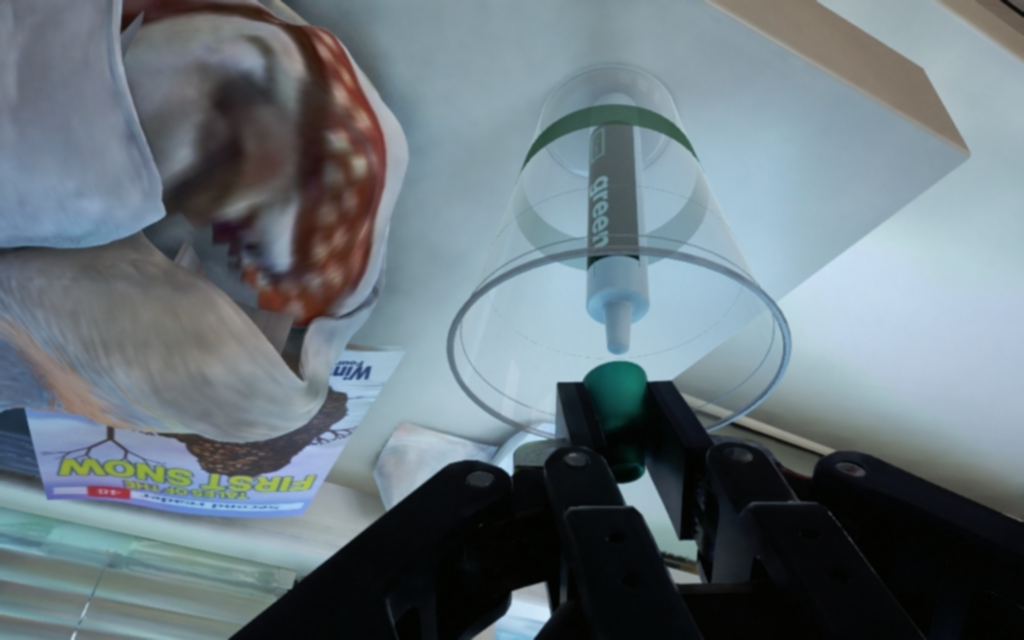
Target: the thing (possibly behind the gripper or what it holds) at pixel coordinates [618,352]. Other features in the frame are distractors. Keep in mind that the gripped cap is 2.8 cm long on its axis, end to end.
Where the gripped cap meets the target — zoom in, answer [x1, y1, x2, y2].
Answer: [520, 340, 700, 520]
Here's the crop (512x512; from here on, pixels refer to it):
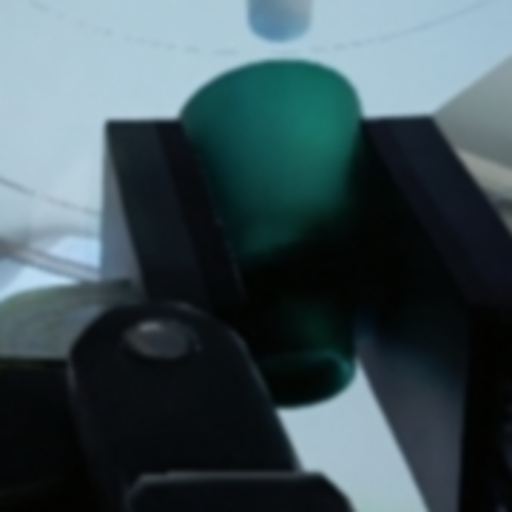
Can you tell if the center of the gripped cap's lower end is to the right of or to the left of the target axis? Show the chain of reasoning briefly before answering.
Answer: Leading end at (265, 115), target at (280, 36)
Gap along the axis ≈ 8.3 mm
Pushed straight on, it lands at (263, 42)
Its miss has a component of 17.4 px to the left
Scale that way ≈ 10.68 px/mm
Offset = 17.4 / 10.68 = 1.6 mm
Final answer: left
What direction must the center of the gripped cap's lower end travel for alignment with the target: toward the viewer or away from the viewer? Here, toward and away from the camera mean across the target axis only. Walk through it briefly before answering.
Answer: Leading end at (265, 115), target at (280, 36)
Gap along the axis ≈ 8.3 mm
Pushed straight on, it lands at (263, 42)
Its miss has a component of 5.8 px away from the viewer
Scale that way ≈ 6.16 px/mm
Offset = 5.8 / 6.16 = 0.9 mm
Final answer: toward
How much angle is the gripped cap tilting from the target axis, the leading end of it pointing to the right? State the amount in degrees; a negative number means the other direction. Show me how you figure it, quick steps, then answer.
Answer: Leading end at (265, 115)
20 mm back along its center line: (286, 301)
If it were straight, that would be at (269, 311)
The difference has a component of 17.4 px to the right
At about 11.86 px/mm, that's 17.4 / 11.86 = 1.5 mm
Its tail end leans asin(1.5 / 20) = 4° that way, so its leading end points to the left
Final answer: -4
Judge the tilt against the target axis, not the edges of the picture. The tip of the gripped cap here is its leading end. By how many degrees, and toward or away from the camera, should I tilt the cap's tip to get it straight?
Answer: 4 degrees, toward the camera.
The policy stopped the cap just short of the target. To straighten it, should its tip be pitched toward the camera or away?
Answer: Its tip should be pitched toward the camera.
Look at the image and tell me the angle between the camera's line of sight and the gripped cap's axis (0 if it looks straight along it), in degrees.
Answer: 52
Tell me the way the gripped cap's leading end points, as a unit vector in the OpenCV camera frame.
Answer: [0.01, -0.73, 0.69]
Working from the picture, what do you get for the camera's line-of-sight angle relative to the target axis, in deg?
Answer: 54
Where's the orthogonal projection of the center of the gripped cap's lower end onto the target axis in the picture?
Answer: (282, 109)
